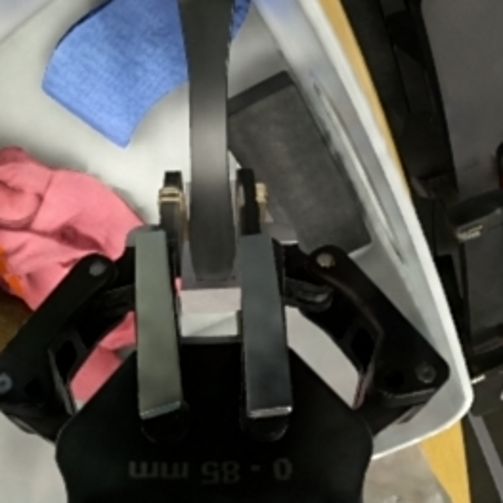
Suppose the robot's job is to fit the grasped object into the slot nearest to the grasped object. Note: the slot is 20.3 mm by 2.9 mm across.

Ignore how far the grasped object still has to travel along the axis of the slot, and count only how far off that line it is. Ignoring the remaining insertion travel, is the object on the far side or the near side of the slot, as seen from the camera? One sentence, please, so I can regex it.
It is on the near side.
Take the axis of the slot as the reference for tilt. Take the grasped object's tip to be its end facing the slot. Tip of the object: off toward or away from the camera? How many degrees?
Away, 6°
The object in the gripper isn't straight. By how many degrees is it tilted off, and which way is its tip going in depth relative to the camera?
6°, tip away from the camera
